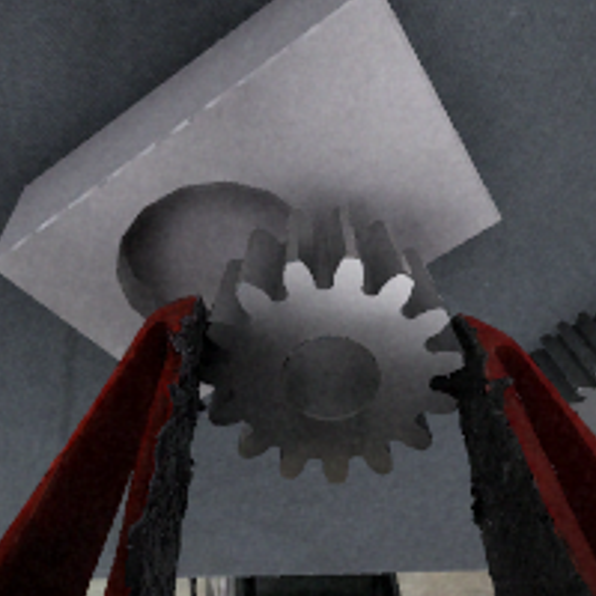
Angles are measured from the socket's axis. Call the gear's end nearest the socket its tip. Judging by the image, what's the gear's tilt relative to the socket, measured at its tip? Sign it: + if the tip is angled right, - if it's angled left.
7.8°

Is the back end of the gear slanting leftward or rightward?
It slants leftward.

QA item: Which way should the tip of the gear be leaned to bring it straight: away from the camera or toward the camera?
The tip should be leaned 15.7° toward the camera.

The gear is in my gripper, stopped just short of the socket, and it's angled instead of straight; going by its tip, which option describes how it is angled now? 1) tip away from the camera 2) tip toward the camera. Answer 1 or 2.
1

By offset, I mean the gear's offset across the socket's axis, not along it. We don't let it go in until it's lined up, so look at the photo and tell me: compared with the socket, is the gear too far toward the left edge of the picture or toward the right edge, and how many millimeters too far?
Toward the right edge, 20 mm

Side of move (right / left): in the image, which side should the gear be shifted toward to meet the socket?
Left

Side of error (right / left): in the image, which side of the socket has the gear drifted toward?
Right
